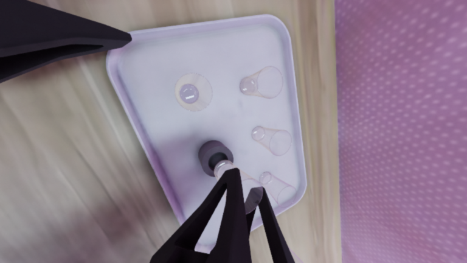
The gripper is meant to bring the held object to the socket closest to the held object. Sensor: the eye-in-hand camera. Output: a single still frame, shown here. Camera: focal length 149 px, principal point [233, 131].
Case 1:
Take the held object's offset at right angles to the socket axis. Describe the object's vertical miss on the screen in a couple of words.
Too far down

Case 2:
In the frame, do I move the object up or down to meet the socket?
up

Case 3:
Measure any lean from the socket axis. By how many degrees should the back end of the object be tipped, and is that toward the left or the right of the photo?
2°, toward the left.
